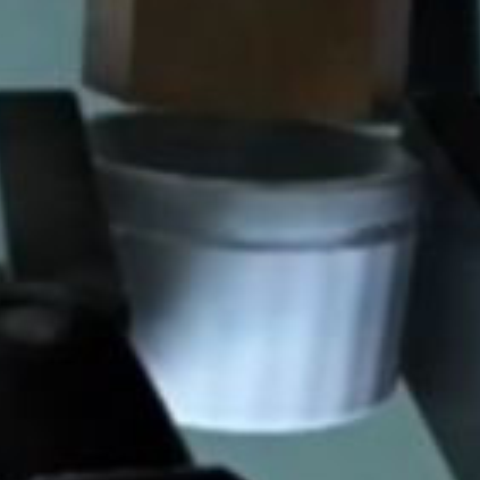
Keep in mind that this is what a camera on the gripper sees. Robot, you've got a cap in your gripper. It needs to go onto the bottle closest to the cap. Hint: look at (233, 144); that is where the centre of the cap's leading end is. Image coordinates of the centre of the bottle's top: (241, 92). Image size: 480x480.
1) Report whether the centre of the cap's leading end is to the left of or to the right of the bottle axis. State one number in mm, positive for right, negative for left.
-0.3

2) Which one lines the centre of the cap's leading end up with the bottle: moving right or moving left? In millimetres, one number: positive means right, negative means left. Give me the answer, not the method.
0.3

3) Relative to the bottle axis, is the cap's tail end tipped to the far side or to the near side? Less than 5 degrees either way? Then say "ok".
ok

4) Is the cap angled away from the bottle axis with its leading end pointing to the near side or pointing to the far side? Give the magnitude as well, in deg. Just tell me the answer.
near side, 1 degree
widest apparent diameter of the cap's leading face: 388 px
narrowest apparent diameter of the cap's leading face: 77 px
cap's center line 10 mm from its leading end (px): (226, 265)
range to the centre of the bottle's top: 16.6 cm
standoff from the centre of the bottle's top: 4.4 mm
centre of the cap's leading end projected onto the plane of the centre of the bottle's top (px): (236, 89)
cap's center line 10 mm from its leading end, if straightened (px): (227, 266)
